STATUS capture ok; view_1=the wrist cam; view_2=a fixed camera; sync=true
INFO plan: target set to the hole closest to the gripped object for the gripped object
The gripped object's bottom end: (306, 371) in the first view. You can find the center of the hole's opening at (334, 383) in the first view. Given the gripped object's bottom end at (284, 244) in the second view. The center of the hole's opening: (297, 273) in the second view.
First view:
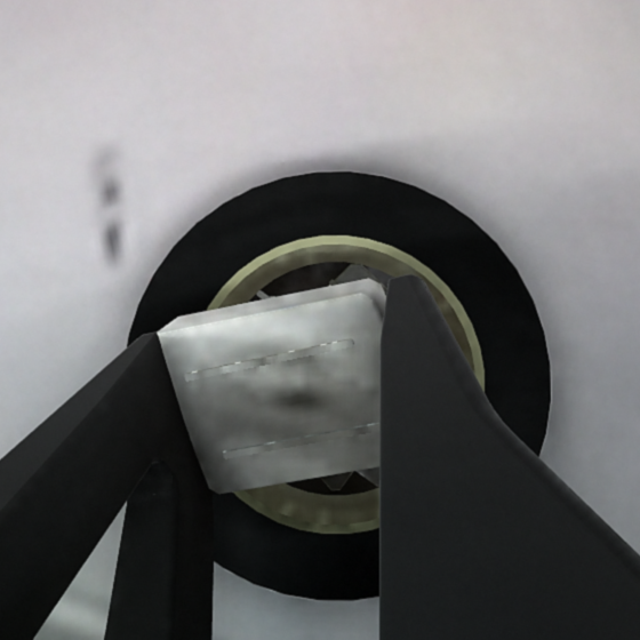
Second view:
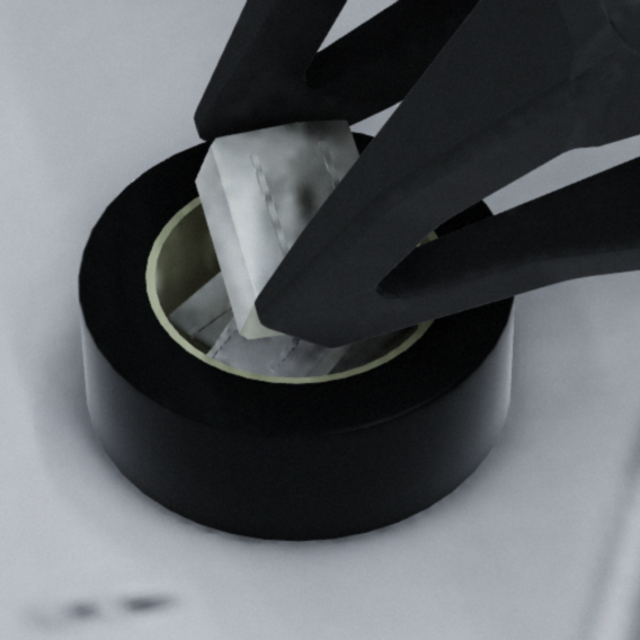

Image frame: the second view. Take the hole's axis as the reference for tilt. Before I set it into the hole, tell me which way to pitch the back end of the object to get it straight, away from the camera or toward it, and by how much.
Away from the camera by 7.4°
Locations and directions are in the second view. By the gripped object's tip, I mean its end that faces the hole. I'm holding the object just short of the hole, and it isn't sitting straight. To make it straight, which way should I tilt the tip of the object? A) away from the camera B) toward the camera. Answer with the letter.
B
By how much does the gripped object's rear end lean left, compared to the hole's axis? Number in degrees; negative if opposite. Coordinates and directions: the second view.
-17.2
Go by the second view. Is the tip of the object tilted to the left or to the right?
The tip is tilted to the left.
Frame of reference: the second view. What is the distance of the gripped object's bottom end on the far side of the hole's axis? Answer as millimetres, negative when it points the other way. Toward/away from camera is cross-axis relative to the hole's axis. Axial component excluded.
-3
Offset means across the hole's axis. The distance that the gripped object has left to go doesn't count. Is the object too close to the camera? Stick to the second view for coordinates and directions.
Yes.
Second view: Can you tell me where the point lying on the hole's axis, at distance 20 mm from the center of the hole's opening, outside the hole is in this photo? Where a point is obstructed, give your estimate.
(295, 161)
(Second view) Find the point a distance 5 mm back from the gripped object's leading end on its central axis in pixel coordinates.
(295, 221)
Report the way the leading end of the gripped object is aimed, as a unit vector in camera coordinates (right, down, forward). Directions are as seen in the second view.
[-0.31, 0.57, 0.76]
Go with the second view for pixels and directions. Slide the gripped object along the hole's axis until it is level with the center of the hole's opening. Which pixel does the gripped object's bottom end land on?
(285, 292)
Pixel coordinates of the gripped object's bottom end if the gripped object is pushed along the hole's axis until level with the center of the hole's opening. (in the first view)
(309, 370)
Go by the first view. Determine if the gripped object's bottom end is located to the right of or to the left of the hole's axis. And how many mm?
left, 3 mm
